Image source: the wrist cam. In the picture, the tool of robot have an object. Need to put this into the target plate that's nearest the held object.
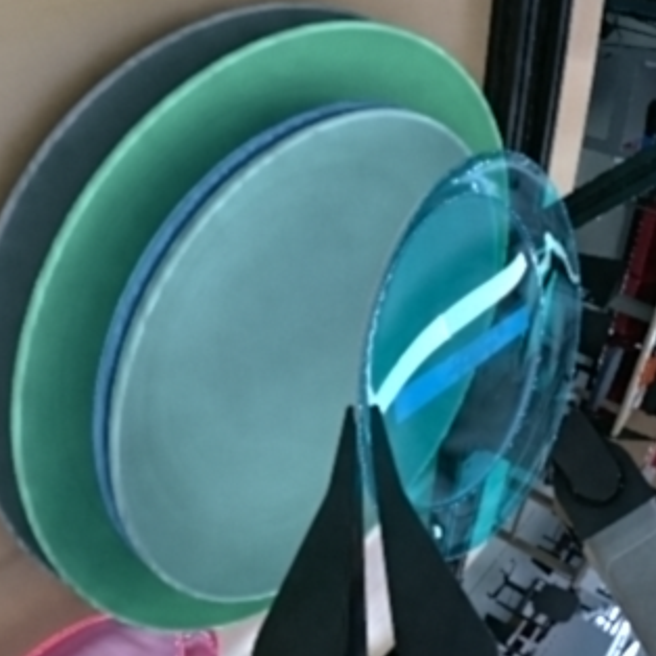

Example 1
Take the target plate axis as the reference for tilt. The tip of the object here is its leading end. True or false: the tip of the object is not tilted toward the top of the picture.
True
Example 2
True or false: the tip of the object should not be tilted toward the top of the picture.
False
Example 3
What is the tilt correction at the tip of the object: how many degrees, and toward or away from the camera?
11° toward the camera
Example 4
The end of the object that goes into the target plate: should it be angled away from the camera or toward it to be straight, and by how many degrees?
Toward the camera, 11°
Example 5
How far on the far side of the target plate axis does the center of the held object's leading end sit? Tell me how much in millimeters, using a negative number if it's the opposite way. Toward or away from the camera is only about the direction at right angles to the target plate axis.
24.9
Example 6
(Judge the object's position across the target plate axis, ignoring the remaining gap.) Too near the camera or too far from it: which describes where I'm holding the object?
Too far from it.
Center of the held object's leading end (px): (471, 355)
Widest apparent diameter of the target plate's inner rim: 520 px
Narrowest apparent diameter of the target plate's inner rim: 306 px
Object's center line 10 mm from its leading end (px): (493, 360)
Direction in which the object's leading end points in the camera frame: [-0.79, -0.14, 0.60]
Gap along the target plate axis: 26.3 mm
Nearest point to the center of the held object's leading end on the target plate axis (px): (412, 414)
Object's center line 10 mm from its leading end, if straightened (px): (493, 366)
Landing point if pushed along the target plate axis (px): (417, 330)
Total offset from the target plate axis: 38.3 mm
